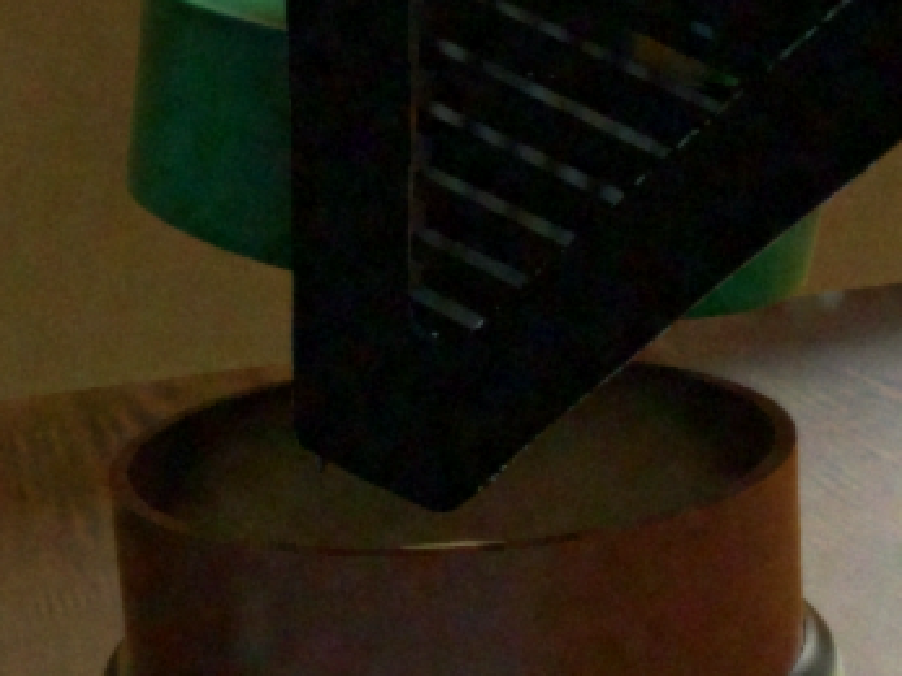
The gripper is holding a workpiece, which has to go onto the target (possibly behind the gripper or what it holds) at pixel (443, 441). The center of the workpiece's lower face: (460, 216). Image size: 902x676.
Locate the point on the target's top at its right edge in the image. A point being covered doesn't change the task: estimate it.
(796, 418)
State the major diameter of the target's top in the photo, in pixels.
691
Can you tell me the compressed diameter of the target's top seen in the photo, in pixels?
197
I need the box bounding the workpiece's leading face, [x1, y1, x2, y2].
[123, 137, 806, 321]
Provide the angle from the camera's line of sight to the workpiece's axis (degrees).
77
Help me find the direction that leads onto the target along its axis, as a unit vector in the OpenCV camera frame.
[0.10, 0.97, 0.23]
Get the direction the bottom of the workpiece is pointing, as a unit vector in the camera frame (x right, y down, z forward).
[-0.11, 0.95, 0.31]
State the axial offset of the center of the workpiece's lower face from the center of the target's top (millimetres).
14
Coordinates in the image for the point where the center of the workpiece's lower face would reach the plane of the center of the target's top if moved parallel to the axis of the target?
(470, 359)
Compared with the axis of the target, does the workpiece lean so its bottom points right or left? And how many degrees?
13° left
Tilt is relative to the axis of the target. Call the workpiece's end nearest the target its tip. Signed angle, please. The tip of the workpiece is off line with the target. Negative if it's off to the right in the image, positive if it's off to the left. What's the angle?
13°
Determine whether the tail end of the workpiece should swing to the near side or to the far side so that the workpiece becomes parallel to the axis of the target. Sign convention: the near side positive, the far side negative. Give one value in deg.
-3
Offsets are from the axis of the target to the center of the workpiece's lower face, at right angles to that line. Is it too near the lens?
No
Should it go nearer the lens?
Yes
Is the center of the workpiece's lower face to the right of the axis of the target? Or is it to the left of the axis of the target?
right
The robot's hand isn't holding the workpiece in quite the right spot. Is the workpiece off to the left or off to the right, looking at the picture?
It's off to the right.
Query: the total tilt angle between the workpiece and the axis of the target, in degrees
13
